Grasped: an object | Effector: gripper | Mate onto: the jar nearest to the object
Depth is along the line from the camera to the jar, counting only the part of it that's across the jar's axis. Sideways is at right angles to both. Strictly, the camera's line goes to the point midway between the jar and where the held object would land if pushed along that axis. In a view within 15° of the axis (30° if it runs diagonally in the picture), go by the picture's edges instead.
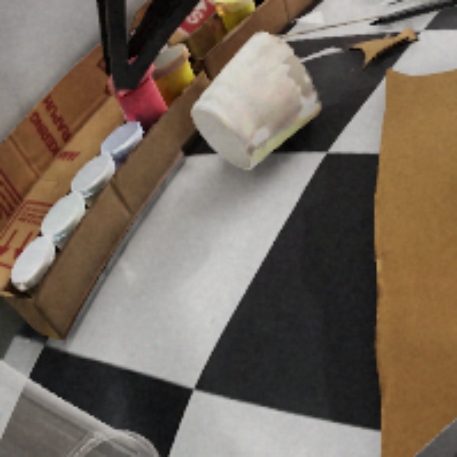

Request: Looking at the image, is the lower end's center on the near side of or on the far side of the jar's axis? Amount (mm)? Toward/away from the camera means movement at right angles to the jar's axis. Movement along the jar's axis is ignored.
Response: Can't tell exactly from this view: probably between 10 mm to the near side and 11 mm to the far side. I'd look again from closer, or from another side.

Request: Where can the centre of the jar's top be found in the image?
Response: [132, 85]

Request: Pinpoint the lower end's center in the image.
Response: [133, 80]

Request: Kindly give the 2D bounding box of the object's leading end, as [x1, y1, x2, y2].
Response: [112, 64, 154, 96]

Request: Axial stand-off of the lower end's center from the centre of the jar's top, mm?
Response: 2 mm

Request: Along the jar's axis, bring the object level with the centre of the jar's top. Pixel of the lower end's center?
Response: [134, 82]
